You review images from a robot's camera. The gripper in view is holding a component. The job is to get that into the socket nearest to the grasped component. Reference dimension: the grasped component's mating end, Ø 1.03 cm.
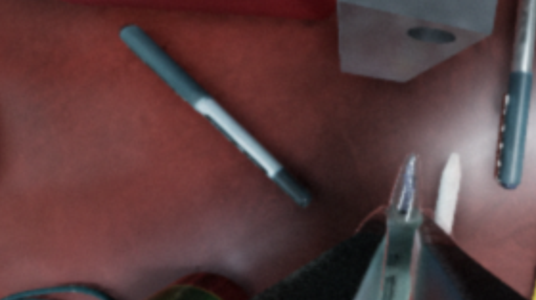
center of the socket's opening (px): x=431, y=35
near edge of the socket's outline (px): x=432, y=28
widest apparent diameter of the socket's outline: 49 px
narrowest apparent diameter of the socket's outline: 15 px
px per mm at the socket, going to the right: 4.1
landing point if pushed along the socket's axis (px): x=429, y=35
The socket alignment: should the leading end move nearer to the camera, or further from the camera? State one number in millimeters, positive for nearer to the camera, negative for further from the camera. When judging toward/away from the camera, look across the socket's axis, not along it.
0
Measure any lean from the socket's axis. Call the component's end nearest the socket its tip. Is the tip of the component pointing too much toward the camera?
Yes
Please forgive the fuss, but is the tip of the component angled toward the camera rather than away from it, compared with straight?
Yes
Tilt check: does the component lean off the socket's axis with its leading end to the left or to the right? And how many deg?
1° right
